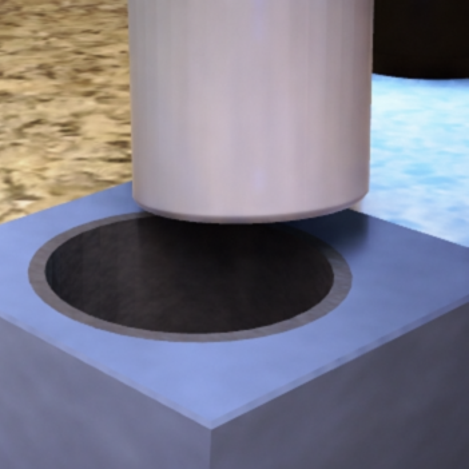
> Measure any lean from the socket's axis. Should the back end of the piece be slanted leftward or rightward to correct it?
It should be slanted rightward.

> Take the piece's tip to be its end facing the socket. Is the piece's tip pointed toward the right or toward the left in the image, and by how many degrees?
Toward the right, 4°

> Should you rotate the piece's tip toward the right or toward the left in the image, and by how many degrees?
Toward the left, 4°

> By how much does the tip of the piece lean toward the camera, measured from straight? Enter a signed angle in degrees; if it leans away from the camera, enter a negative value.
9°

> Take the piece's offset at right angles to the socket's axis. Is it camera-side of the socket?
No.

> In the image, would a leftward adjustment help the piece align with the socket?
Yes

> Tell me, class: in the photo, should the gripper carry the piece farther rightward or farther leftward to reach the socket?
It should carry it farther leftward.
